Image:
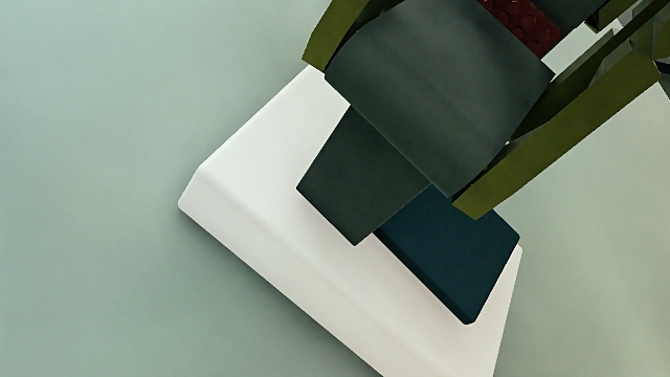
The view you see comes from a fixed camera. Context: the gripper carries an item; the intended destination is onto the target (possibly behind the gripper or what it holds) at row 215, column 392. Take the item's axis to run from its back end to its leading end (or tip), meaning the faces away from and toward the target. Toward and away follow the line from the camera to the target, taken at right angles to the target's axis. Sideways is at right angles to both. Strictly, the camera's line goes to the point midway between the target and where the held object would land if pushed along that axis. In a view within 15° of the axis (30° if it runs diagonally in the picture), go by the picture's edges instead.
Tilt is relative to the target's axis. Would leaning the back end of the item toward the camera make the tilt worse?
Yes
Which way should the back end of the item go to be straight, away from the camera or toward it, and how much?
Away from the camera, 4 degrees.
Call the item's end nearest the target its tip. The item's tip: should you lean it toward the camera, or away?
toward
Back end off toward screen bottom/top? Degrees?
Toward screen top, 3°
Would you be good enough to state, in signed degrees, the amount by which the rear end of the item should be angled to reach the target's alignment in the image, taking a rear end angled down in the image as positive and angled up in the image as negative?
+3°
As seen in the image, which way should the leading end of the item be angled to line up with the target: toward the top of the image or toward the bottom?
top
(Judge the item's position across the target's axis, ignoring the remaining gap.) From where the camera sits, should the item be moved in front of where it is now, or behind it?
in front
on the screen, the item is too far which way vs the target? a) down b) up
a
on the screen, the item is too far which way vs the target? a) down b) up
a
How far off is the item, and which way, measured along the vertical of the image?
2.9 mm toward the bottom
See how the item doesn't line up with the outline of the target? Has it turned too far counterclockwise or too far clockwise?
clockwise
